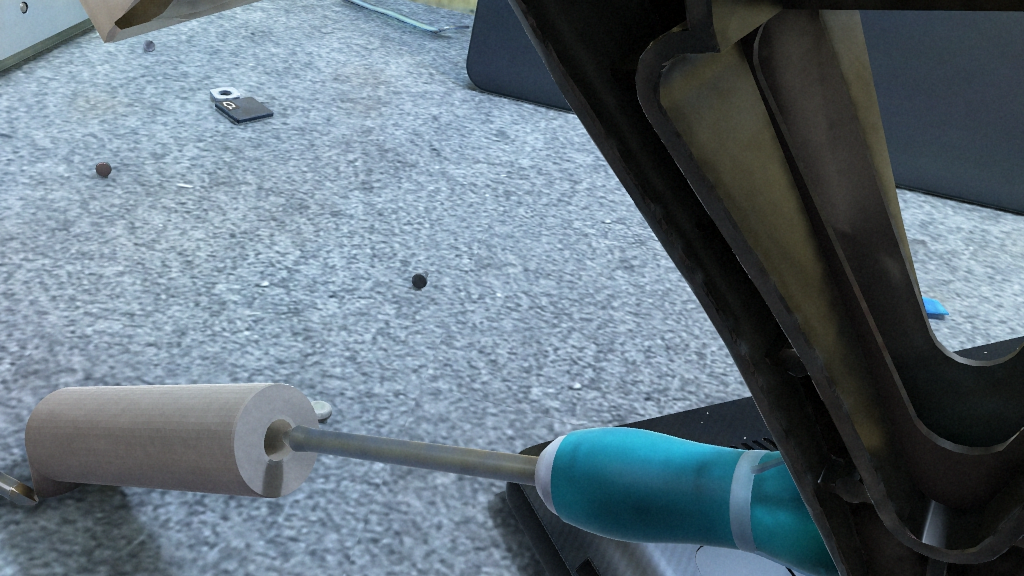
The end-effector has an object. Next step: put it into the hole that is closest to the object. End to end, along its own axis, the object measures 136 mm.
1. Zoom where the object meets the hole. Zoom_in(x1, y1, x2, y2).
zoom_in(240, 310, 460, 530)
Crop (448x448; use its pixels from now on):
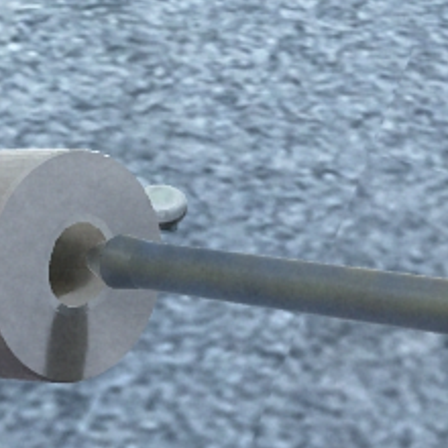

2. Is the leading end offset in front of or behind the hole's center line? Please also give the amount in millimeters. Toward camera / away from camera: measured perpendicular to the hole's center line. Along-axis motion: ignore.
0 mm

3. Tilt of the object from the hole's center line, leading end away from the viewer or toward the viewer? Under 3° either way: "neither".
neither

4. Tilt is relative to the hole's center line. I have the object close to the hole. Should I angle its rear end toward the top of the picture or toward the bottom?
Top

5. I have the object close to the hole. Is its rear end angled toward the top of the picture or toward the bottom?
Bottom
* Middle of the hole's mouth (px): [79, 264]
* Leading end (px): [94, 258]
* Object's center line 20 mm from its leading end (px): [278, 279]
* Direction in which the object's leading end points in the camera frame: [-0.83, 0.01, 0.56]
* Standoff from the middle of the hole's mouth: 2 mm
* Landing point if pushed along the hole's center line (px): [76, 257]
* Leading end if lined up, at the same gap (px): [98, 265]
